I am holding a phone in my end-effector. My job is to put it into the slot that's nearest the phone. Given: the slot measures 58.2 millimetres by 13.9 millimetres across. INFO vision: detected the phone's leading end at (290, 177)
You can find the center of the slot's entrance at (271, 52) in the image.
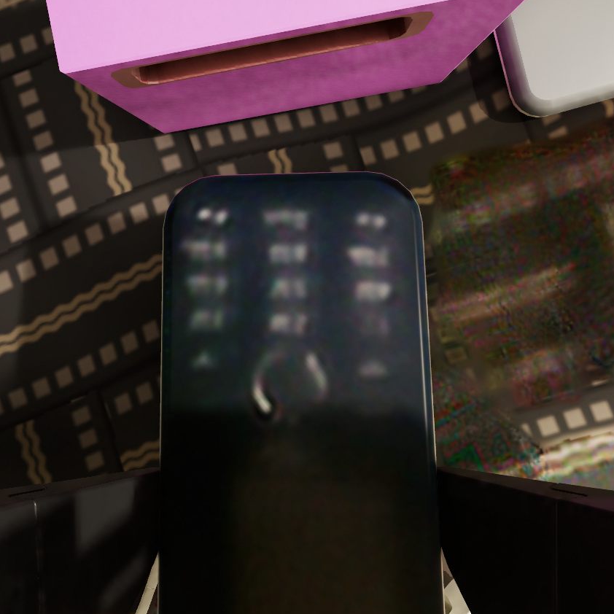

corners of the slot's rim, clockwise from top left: (126, 69), (416, 14), (403, 37), (145, 85)
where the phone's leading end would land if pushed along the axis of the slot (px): (271, 65)
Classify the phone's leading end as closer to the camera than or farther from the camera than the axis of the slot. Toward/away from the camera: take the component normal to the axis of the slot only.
farther
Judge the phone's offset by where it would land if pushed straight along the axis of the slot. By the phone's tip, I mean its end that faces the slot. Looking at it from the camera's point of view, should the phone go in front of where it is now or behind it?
front
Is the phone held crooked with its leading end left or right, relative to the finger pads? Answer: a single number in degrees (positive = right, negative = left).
0
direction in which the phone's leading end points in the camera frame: [-0.02, -0.99, 0.15]
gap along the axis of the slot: 25.7 mm
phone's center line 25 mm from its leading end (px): (293, 285)
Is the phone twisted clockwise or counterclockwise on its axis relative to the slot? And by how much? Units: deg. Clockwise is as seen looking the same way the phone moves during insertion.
2° clockwise
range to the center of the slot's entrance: 12.4 cm
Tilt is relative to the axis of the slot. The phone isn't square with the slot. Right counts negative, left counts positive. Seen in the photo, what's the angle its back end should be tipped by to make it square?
-8°
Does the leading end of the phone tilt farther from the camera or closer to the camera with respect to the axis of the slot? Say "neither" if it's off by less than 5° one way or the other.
farther
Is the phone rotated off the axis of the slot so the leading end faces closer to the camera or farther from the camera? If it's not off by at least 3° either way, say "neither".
farther
